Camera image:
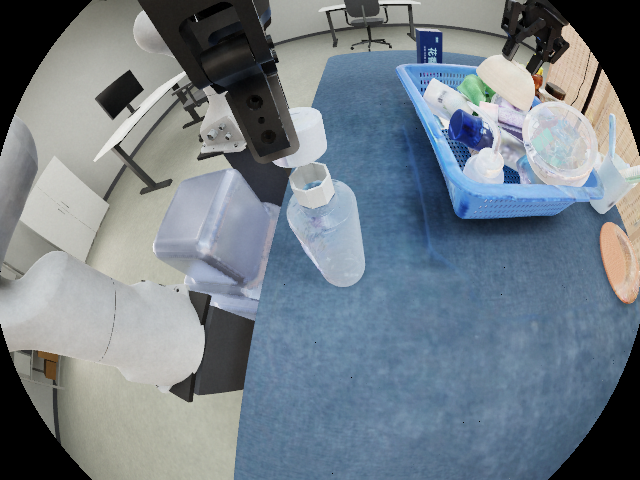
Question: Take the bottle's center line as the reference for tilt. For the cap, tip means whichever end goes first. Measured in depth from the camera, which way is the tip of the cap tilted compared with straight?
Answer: Toward the camera

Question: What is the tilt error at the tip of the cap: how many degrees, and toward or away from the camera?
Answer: 4° toward the camera

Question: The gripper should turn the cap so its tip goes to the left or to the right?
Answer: So the tip goes to the right.

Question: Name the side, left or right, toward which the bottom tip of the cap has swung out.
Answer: left

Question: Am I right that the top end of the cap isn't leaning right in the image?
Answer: No
